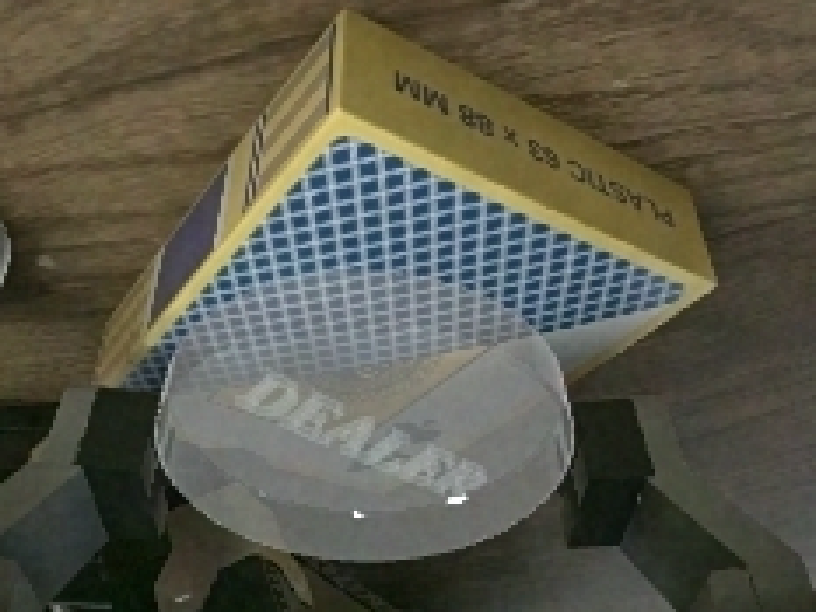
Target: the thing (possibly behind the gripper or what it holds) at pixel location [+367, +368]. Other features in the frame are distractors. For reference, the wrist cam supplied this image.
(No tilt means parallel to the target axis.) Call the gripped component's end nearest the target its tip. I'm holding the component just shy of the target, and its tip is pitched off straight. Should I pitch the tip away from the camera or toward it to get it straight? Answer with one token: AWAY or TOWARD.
TOWARD

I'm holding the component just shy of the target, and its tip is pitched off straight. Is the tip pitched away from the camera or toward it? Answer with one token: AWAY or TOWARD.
AWAY
